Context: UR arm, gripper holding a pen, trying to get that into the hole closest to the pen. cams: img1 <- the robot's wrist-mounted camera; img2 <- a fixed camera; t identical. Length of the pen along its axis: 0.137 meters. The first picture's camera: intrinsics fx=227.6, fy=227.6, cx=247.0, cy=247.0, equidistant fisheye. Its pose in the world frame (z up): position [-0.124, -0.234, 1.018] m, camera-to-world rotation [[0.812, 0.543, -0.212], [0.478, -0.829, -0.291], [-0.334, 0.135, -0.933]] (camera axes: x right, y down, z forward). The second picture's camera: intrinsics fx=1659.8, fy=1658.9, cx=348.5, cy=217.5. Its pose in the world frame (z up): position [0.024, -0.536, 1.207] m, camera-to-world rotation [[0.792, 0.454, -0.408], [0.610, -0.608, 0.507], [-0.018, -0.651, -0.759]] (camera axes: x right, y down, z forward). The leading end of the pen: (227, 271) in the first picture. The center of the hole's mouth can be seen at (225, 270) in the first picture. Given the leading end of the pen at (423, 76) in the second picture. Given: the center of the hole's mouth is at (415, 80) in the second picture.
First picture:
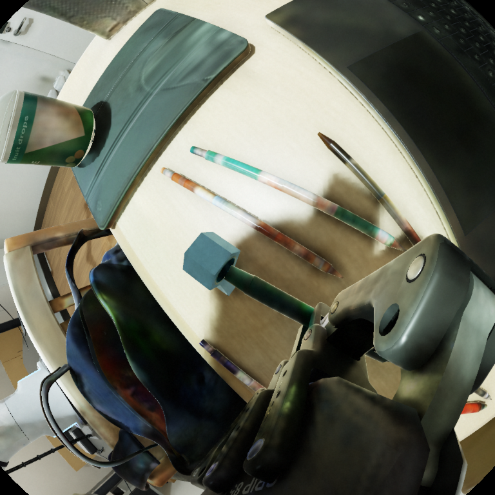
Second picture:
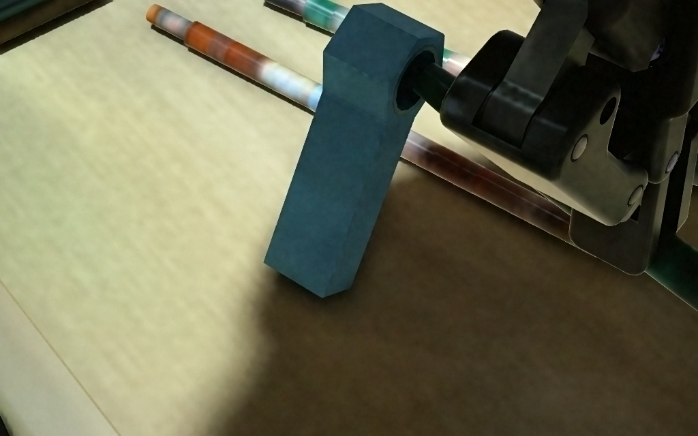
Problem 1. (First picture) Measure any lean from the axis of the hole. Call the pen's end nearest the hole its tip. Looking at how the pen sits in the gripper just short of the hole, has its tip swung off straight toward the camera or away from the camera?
Its tip has swung 13° toward the camera.
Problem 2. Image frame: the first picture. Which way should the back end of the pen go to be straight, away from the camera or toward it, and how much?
Toward the camera, 13 degrees.
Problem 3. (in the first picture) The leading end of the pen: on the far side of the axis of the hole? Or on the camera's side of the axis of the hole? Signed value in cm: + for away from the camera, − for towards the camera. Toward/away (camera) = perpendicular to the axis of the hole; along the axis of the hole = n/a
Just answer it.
-0.2
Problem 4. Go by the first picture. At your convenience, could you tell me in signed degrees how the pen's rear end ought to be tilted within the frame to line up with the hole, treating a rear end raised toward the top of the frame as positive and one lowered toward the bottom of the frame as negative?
-6°
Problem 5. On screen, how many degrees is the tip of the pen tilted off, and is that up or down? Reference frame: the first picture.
6°, down
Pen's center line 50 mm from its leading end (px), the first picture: (303, 313)
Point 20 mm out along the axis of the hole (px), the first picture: (254, 290)
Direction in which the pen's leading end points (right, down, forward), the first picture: [-0.87, -0.50, -0.02]
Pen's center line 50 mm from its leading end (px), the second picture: (579, 192)
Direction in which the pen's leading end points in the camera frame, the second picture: [-0.77, -0.60, 0.22]
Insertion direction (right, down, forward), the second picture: [-0.79, -0.45, 0.41]
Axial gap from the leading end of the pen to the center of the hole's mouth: 0.2 cm
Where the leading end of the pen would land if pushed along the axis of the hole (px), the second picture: (417, 73)
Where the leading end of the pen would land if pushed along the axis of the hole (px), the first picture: (224, 270)
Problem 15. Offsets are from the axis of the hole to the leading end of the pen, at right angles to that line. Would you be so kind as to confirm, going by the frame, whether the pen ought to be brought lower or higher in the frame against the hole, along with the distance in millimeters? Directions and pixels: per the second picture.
Lower, 2 mm
